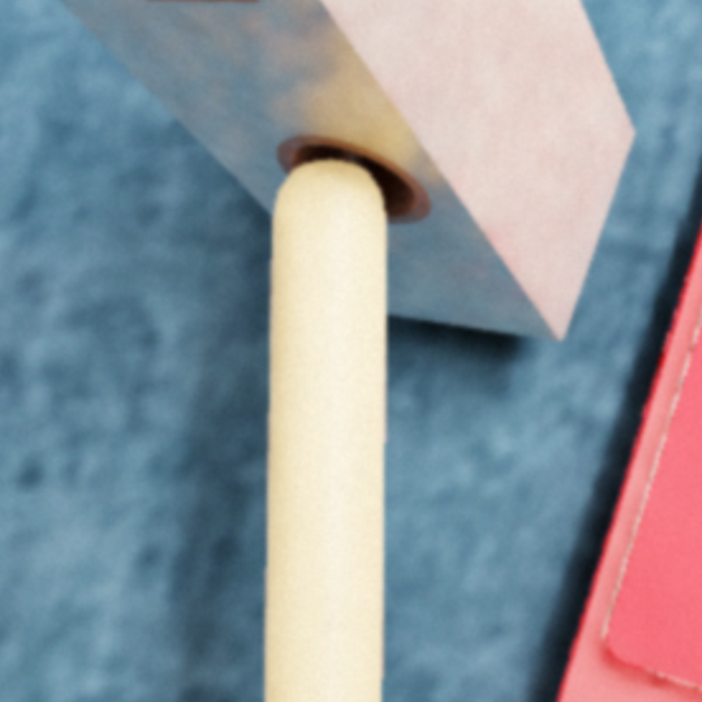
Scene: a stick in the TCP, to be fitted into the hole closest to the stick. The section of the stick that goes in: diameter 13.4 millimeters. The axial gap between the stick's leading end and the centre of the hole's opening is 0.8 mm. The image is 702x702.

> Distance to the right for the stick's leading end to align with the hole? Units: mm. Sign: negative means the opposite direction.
3.1
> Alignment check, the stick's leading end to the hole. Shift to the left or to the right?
Right
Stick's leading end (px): (330, 167)
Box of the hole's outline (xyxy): [291, 144, 416, 216]
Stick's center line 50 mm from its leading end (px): (324, 607)
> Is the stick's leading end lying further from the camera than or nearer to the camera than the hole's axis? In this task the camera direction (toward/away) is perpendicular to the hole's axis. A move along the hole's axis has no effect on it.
Nearer
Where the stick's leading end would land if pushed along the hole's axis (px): (332, 160)
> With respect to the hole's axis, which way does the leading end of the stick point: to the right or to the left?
Left
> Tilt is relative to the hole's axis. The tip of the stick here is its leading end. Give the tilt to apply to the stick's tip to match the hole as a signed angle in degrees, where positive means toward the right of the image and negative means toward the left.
+18°
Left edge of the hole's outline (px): (291, 156)
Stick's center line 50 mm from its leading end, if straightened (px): (194, 584)
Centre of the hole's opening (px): (353, 182)
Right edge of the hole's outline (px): (415, 207)
